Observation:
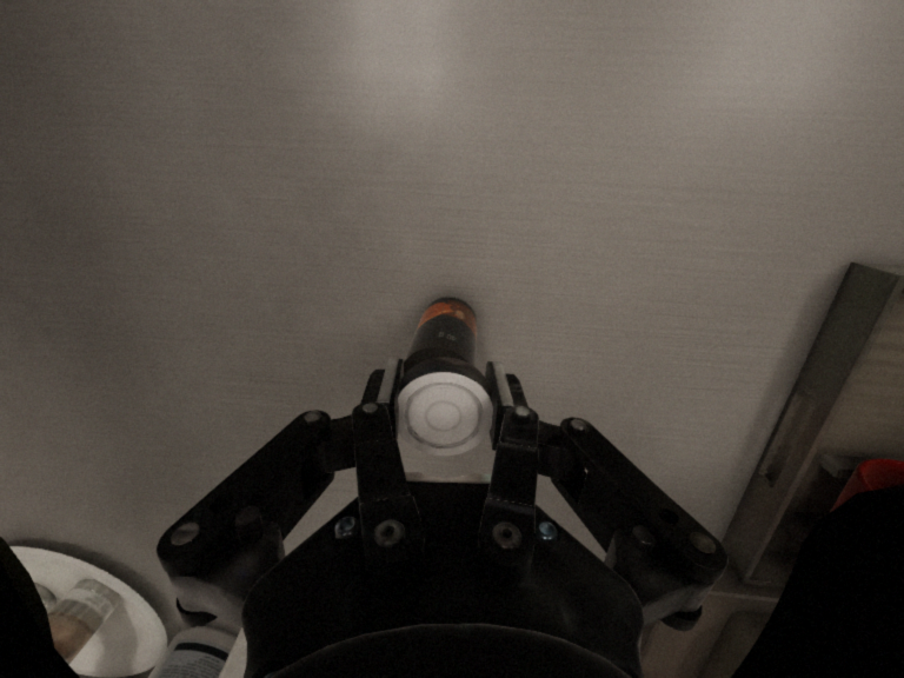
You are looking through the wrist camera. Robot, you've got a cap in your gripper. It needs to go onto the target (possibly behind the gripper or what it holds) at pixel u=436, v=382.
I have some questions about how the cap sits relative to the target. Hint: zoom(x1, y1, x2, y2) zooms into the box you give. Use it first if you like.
zoom(350, 250, 580, 480)
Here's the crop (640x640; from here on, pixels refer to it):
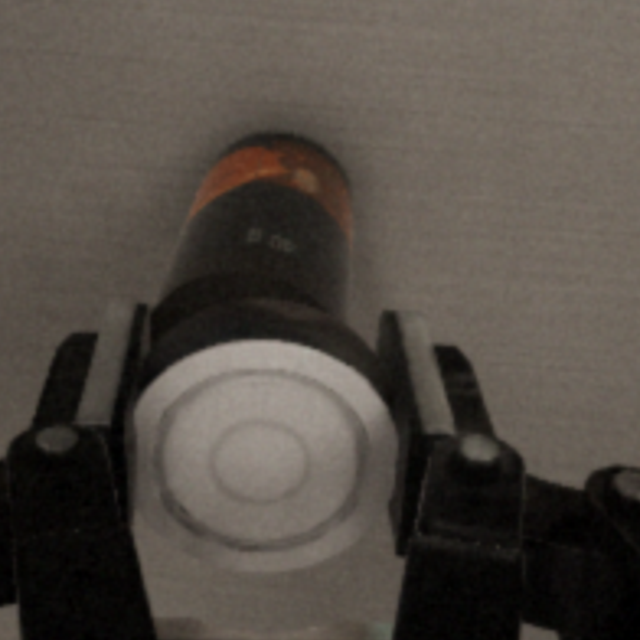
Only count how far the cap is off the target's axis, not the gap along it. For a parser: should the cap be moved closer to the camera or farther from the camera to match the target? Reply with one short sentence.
It should be moved farther from the camera.
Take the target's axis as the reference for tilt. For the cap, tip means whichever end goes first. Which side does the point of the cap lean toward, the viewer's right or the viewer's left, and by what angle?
The viewer's left, 4.5°
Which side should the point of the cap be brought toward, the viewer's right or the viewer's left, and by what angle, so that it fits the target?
The viewer's right, 4.5°
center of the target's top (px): [241, 367]
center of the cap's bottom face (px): [261, 414]
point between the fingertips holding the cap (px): [261, 348]
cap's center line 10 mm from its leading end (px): [260, 452]
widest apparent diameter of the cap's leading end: 262 px
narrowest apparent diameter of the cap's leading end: 219 px
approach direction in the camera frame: [0.07, -0.40, 0.91]
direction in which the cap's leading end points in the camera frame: [0.00, -0.43, 0.90]
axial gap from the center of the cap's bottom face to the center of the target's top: 36.6 mm
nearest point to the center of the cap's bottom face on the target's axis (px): [217, 482]
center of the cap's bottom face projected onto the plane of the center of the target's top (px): [279, 307]
